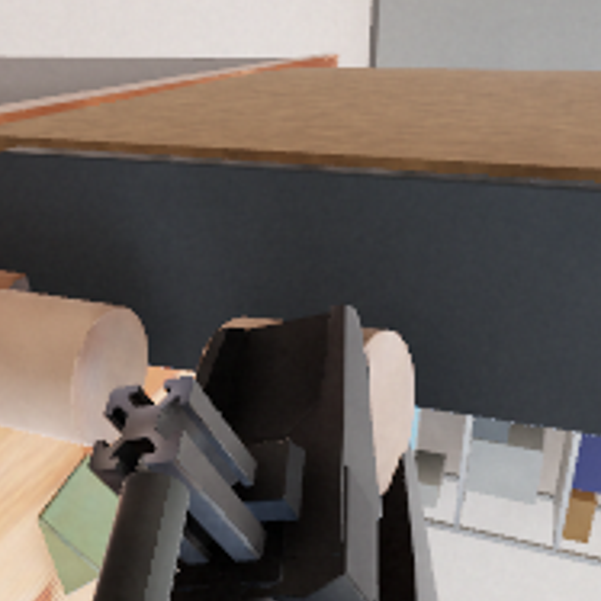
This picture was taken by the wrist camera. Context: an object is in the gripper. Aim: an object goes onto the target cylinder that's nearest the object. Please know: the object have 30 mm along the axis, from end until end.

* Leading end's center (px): (238, 391)
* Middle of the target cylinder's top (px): (113, 377)
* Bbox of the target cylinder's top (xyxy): [70, 306, 148, 447]
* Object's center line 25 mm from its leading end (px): (355, 410)
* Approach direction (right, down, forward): [-0.92, -0.13, 0.36]
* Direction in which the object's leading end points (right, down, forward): [-0.81, -0.07, 0.58]
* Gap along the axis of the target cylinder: 28 mm
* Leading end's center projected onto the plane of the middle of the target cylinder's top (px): (115, 368)

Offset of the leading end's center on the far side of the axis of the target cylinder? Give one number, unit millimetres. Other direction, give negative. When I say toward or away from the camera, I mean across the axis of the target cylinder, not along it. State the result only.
0

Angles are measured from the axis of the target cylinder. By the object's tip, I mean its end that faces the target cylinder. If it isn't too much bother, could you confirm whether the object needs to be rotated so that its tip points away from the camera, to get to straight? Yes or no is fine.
No

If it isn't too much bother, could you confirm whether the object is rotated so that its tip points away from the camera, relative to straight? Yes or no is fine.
Yes
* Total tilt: 15°
